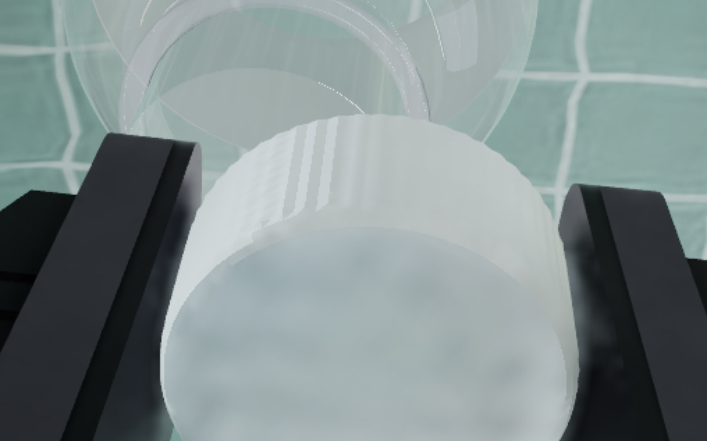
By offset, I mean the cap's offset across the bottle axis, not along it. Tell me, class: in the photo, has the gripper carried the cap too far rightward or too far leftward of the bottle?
It has carried it too far rightward.
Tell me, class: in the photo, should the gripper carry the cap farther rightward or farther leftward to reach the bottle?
It should carry it farther leftward.
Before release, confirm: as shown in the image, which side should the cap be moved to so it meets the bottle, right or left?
Left
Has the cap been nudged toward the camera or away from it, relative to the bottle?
Toward it
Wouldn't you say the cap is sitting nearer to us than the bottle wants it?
Yes
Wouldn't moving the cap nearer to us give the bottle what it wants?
No
